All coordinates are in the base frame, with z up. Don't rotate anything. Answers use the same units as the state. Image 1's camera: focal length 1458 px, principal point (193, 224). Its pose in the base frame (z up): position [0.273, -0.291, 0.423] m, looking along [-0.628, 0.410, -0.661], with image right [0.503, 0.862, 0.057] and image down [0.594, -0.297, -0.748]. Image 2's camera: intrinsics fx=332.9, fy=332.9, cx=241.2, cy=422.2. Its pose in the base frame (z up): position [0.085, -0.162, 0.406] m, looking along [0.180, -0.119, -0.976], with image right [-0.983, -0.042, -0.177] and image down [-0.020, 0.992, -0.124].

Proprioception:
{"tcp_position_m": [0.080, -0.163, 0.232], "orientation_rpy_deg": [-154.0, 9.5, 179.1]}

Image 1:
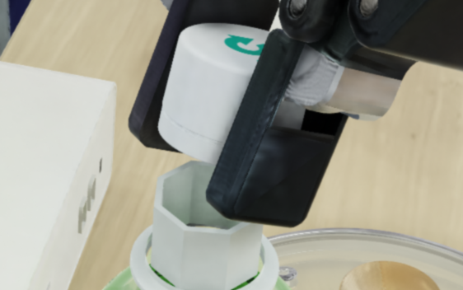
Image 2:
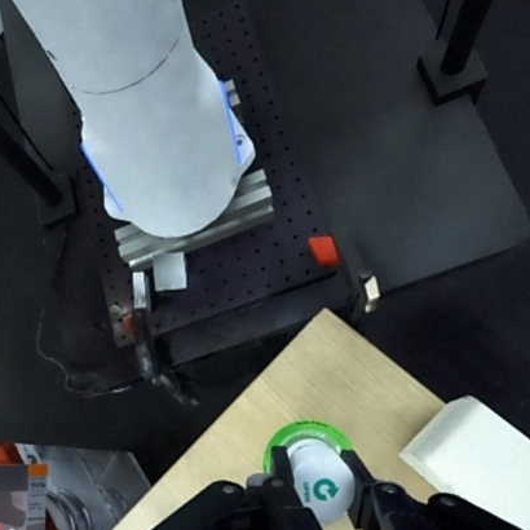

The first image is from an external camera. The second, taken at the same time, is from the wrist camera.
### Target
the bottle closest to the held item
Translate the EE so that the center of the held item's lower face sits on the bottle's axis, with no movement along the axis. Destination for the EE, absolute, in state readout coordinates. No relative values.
[0.080, -0.167, 0.232]
